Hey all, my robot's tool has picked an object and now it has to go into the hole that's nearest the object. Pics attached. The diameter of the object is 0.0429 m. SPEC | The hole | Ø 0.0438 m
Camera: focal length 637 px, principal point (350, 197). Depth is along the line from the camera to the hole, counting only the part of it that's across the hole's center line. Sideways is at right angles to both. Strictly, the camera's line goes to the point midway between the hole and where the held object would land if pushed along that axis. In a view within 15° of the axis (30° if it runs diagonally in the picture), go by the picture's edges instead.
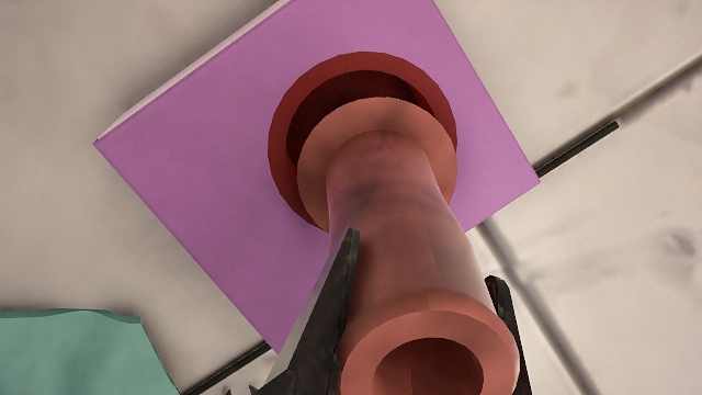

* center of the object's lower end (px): (376, 172)
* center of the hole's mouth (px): (364, 148)
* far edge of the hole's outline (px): (399, 211)
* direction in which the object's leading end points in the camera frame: [-0.05, -0.40, 0.91]
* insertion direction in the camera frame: [-0.12, -0.33, 0.94]
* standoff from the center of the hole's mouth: 8.2 mm
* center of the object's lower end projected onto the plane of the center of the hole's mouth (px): (372, 163)
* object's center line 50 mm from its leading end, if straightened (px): (417, 245)

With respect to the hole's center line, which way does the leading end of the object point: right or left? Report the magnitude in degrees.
right, 6°

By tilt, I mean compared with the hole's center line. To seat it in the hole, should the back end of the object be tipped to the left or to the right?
right

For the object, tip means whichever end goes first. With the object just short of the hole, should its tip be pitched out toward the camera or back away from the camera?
Back away from the camera

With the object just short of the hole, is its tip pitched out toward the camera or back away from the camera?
Out toward the camera

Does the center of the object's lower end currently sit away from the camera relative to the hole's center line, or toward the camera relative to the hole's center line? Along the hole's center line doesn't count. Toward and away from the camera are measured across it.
away

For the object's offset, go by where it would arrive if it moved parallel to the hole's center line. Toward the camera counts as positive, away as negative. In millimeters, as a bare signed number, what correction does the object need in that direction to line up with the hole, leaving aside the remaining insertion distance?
5.0
